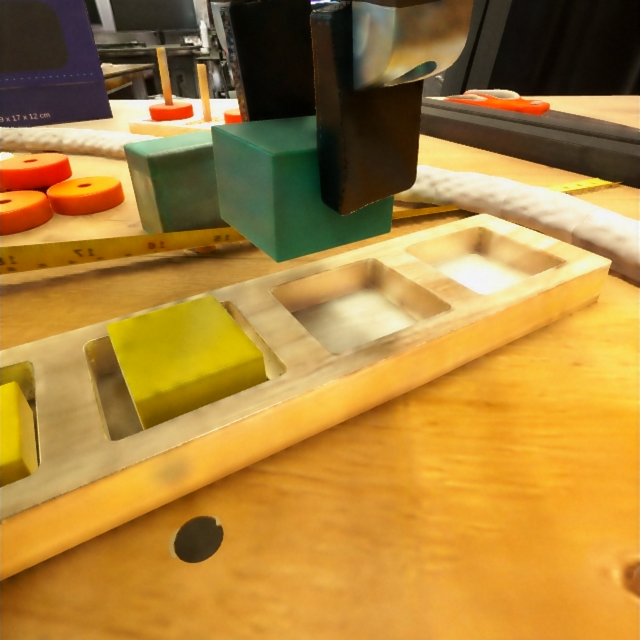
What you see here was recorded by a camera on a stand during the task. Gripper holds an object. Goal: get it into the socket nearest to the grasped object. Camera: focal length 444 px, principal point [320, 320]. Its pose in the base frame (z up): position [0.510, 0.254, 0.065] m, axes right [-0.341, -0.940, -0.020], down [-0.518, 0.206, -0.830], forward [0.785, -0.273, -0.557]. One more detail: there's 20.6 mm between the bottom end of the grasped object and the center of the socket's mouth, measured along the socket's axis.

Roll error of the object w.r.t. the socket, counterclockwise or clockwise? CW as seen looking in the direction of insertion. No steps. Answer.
Counterclockwise
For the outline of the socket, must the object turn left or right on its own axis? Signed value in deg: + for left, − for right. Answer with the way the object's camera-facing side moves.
3.1
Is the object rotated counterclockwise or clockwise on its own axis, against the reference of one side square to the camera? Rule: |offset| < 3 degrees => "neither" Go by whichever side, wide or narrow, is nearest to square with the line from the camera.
Counterclockwise
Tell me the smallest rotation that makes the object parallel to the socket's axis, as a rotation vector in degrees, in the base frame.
[-2, 1, 0]
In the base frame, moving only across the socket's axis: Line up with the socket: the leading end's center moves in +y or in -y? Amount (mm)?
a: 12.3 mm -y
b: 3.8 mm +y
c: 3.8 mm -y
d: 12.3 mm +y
a
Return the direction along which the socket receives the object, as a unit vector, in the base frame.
[0.00, 0.00, -1.00]
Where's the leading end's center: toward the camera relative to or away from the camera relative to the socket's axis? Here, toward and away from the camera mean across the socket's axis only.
Away
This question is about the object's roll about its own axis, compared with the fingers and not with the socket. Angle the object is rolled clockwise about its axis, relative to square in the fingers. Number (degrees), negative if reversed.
-1.4
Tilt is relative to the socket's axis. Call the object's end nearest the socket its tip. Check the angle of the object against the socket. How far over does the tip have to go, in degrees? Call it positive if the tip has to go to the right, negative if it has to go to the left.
+2.3°
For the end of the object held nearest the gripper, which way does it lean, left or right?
right
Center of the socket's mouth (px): [356, 297]
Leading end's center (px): [303, 226]
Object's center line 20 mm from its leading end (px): [303, 147]
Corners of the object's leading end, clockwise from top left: [219, 218], [322, 198], [391, 233], [277, 264]
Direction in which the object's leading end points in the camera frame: [-0.02, 0.83, 0.56]
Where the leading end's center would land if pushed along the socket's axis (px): [306, 292]
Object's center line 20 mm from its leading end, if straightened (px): [300, 147]
